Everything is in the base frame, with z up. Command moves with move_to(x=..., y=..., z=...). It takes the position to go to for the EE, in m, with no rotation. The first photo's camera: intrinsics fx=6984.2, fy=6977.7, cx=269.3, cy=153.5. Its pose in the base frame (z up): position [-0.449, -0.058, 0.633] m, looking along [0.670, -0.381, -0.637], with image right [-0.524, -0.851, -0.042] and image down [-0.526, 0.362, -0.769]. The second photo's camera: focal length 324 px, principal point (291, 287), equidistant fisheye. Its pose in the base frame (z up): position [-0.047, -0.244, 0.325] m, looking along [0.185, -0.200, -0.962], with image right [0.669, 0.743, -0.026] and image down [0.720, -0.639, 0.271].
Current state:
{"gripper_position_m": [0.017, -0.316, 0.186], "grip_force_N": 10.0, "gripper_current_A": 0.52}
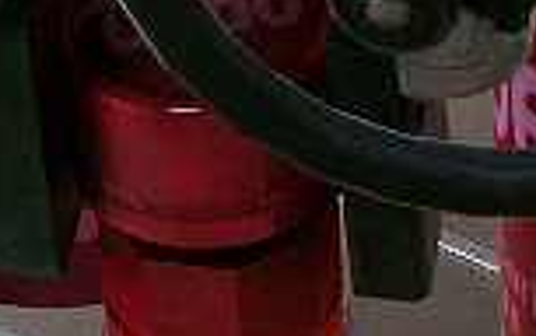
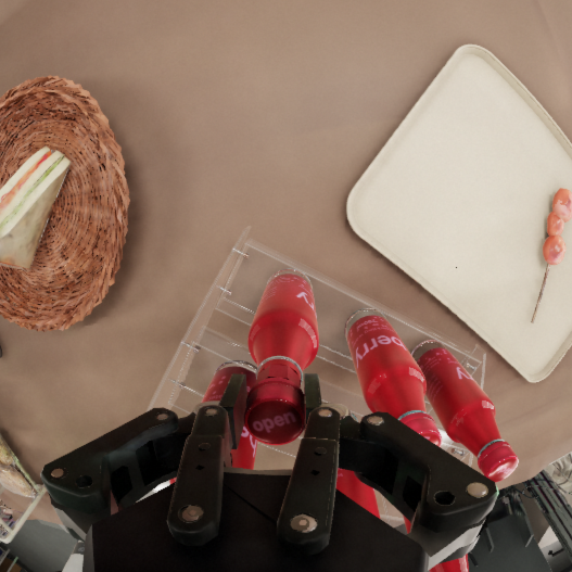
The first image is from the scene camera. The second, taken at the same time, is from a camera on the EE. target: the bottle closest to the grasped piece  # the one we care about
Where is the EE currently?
[0.017, -0.316, 0.186]

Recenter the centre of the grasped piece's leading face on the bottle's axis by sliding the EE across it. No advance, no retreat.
move_to(x=0.016, y=-0.316, z=0.186)
